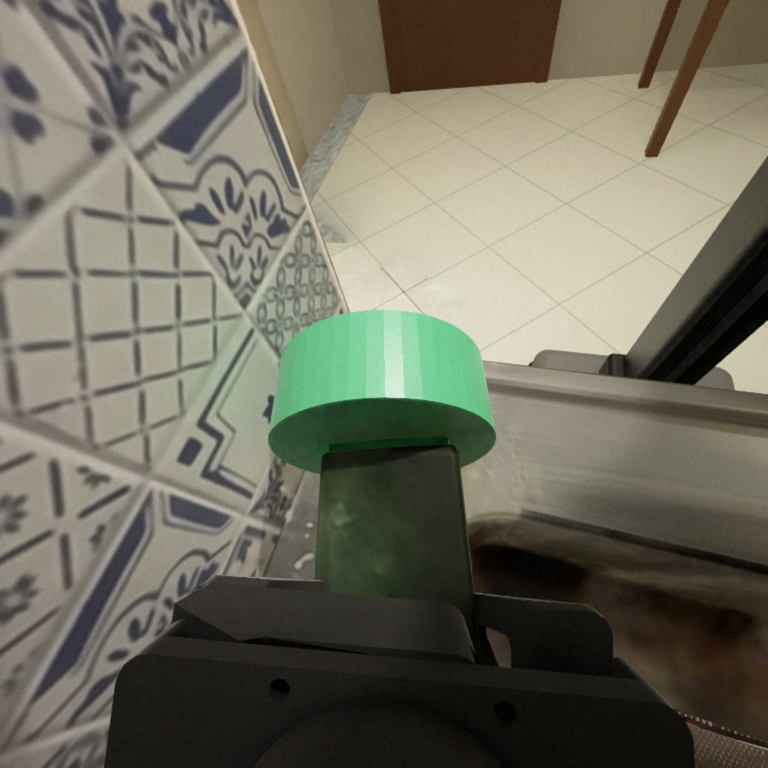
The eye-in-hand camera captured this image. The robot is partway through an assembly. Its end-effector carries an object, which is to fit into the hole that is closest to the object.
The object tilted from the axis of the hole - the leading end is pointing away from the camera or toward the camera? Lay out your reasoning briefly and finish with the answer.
If it were straight, the object would be seen about 70° from end-on
It's seen about 75° from end-on
Its rear end leans 75 - 70 = 5° away from the camera, so its leading end points toward the camera
Answer: Toward
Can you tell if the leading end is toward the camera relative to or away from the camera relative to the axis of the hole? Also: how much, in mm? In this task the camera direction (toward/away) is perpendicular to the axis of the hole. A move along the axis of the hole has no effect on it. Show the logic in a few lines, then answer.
Leading end at (390, 452), hole at (382, 450)
Gap along the axis ≈ 6.4 mm
Pushed straight in, it lands at (389, 440)
Its miss has a component of 9.9 px toward the camera
Scale that way ≈ 0.66 px/mm
Offset = 9.9 / 0.66 = 15.0 mm
Answer: Toward, 15.0 mm
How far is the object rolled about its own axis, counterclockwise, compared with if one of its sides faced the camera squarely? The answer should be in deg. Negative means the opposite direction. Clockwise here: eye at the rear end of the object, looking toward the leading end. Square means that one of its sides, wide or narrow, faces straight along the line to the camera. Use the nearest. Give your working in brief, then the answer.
Across its leading end, its midline runs from (328, 456) to (455, 448)
Square to the camera, that would run from (326, 454) to (454, 450)
So it's rolled about 8° counterclockwise
Answer: 8
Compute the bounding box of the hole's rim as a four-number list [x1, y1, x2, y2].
[309, 434, 449, 464]
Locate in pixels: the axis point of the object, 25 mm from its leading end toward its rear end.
(391, 503)
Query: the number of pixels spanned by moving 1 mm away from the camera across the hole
0.6
